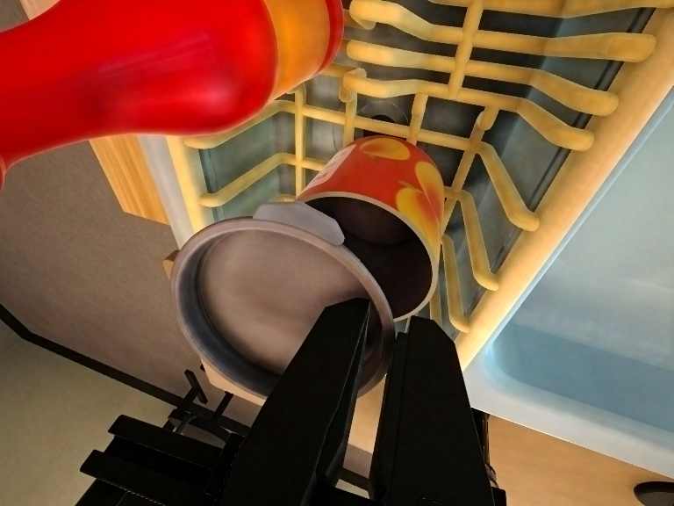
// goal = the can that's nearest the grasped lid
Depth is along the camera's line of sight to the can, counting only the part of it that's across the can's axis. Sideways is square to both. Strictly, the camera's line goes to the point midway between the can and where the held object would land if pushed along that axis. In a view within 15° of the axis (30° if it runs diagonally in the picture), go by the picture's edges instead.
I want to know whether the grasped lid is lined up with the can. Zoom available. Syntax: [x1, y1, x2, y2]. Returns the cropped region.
[130, 80, 480, 430]
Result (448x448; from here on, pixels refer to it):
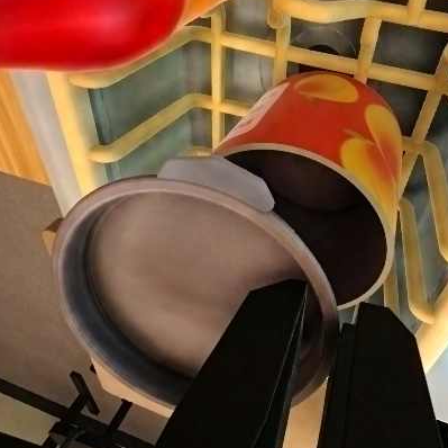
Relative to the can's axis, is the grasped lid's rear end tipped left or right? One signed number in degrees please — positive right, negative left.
1
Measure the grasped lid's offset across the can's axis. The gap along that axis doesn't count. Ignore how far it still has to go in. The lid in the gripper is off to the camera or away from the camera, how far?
To the camera, 1.3 mm.
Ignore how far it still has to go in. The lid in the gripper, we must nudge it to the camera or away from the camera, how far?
Away from the camera, 1.3 mm.
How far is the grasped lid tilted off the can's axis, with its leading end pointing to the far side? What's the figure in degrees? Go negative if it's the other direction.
14
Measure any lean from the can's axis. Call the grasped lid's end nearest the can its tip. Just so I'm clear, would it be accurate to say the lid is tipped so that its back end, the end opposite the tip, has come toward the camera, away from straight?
Yes
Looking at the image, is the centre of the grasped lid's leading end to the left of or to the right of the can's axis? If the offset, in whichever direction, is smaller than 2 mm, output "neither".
Left
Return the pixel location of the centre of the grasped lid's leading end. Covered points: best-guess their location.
(200, 295)
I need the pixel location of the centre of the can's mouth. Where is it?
(280, 240)
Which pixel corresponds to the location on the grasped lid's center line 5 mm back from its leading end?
(192, 308)
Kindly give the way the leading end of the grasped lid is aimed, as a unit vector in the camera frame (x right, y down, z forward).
[0.22, -0.45, 0.87]
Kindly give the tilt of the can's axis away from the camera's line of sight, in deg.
45°
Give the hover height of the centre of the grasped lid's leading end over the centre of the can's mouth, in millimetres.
29.5 mm
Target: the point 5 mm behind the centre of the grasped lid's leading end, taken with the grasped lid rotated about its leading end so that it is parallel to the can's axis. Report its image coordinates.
(190, 311)
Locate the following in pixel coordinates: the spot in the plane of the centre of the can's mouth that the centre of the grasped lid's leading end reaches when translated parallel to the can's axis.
(245, 218)
